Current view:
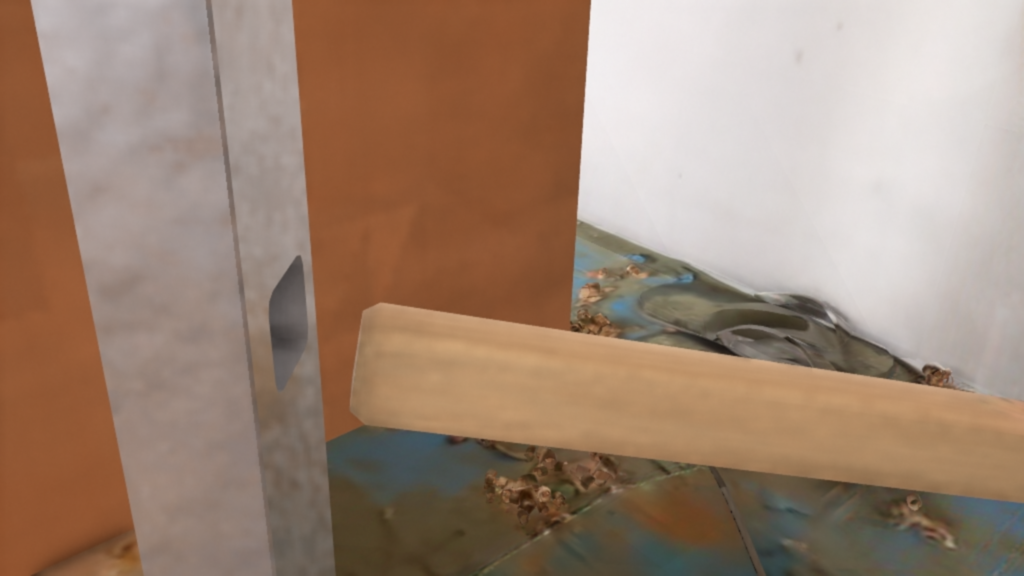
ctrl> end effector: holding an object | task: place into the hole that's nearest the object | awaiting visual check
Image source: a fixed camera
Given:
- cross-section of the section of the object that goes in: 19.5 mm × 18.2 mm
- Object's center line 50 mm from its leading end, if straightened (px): [633, 375]
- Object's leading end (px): [356, 359]
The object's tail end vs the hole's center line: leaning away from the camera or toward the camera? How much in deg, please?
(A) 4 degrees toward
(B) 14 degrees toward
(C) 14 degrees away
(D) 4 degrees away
C
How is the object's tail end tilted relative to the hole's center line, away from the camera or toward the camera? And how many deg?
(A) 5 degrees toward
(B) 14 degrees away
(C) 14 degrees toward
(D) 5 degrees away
B
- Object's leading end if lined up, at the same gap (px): [347, 325]
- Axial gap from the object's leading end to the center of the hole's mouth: 10.0 mm
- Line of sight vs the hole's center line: 74 degrees
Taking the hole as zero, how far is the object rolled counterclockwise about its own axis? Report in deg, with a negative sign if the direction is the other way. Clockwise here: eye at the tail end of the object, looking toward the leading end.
-7
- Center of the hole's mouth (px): [289, 322]
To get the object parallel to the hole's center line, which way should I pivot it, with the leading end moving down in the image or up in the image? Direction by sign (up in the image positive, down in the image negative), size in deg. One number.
-5
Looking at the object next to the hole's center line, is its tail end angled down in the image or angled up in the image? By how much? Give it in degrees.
Down, 5 degrees
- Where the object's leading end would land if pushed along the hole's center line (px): [301, 356]
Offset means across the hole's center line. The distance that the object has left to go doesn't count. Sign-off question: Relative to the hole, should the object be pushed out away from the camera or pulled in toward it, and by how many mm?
In toward the camera, 8.9 mm
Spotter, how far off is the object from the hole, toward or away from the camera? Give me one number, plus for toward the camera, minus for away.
-8.9 mm
